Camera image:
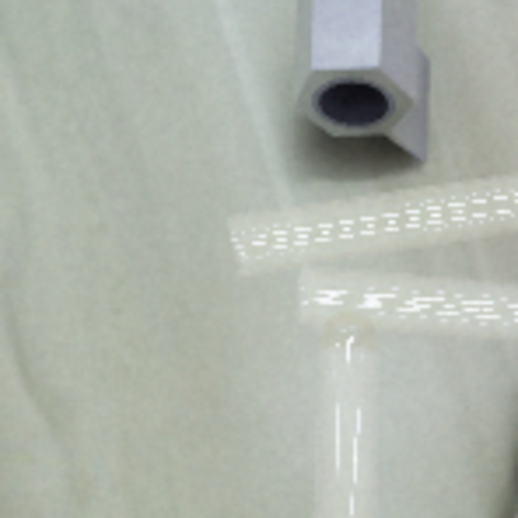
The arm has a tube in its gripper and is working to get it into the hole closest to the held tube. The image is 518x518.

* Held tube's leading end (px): (349, 311)
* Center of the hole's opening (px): (353, 105)
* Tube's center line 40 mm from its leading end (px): (346, 486)
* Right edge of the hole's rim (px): (388, 107)
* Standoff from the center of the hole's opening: 48.3 mm
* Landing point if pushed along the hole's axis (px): (355, 110)
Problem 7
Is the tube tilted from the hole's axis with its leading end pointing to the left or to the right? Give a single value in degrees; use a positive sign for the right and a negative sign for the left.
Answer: 0
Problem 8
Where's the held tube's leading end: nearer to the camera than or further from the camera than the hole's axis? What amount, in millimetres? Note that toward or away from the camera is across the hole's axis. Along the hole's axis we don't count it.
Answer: Further, 2.2 mm
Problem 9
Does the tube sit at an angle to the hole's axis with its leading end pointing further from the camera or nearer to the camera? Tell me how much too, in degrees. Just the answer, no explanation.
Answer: Nearer, 4°
